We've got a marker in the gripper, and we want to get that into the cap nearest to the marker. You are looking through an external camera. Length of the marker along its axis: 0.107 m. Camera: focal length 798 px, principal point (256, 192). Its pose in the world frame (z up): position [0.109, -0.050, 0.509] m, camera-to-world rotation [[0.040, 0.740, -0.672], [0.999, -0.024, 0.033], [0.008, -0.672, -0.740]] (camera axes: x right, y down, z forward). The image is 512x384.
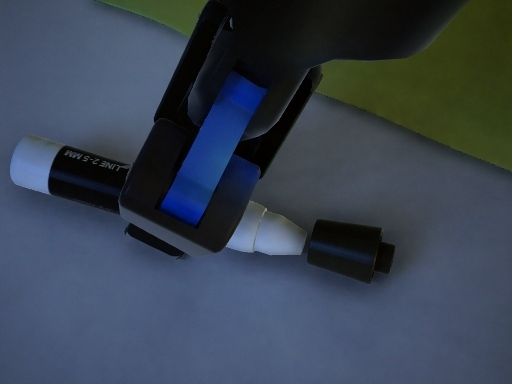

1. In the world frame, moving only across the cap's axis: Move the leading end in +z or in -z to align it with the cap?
+z
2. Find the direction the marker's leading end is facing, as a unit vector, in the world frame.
[0.34, 0.94, -0.07]
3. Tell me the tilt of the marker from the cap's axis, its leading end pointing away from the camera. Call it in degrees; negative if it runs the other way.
3.3
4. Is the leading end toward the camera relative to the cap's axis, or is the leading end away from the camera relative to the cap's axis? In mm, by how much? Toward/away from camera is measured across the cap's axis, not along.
Hard to tell from this view: probably between 9.0 mm toward and 4.0 mm away. I'd look again from closer, or from another side.
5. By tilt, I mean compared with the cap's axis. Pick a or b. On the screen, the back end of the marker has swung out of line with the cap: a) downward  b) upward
b
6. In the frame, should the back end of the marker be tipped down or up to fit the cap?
down
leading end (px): (303, 243)
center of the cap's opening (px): (312, 241)
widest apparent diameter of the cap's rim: 42 px
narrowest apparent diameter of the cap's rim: 5 px
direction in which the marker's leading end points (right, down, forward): [0.95, 0.28, -0.14]
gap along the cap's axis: 3.1 mm
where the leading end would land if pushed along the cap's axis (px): (312, 245)
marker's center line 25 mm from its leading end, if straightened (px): (235, 227)
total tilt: 4.8°
